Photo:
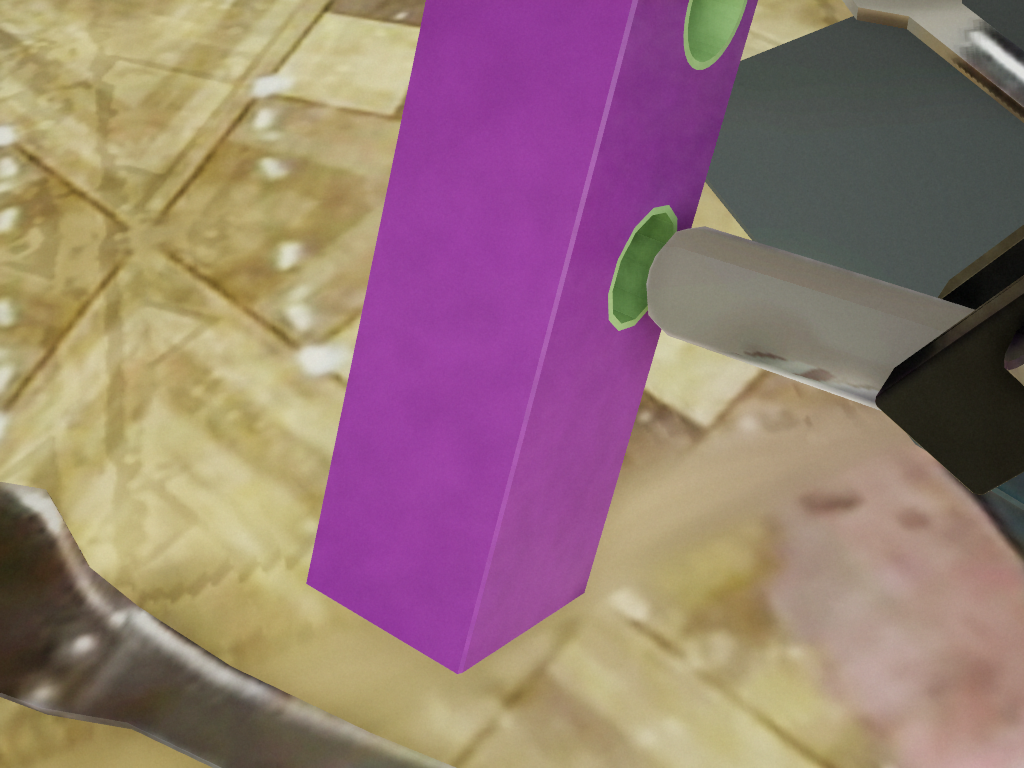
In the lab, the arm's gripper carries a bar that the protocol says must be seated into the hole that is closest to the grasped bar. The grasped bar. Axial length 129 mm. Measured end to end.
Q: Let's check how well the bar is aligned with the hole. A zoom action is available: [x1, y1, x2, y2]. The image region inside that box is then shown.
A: [470, 60, 970, 560]
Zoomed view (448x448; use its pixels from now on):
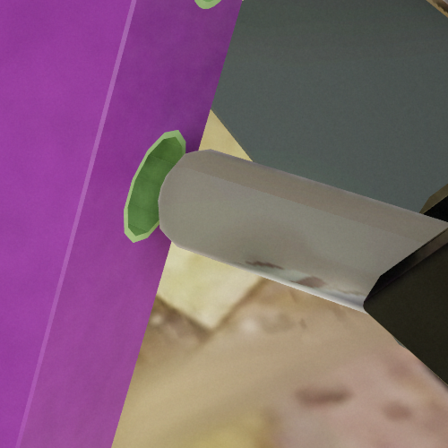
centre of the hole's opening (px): (155, 186)
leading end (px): (167, 188)
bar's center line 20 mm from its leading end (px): (260, 220)
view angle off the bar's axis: 67°
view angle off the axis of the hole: 67°
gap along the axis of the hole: 2.3 mm
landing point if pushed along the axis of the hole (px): (156, 184)

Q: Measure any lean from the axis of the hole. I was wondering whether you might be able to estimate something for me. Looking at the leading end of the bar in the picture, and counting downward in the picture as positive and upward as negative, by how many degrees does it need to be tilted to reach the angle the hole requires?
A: -3°

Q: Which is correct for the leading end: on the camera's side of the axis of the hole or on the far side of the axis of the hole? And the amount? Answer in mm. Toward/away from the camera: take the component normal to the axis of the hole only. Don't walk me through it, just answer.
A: 0.1 mm to the far side
